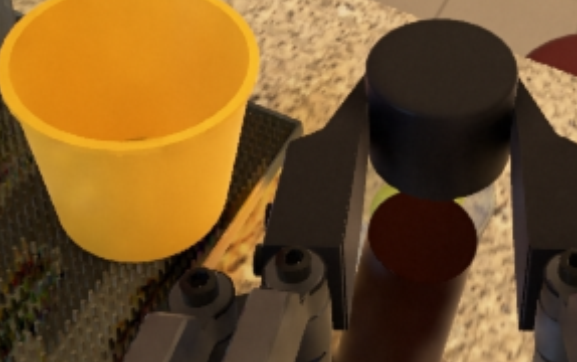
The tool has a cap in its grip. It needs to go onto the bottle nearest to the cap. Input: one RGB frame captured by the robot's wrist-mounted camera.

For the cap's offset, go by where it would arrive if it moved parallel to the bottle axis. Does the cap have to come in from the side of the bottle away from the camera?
No
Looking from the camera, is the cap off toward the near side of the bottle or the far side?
Near side
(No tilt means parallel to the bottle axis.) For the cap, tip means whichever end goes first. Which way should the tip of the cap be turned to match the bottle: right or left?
Left
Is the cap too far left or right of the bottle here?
left
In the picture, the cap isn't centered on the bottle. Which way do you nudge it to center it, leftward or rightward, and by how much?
Rightward, 2 mm
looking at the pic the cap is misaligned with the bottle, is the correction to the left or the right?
to the right
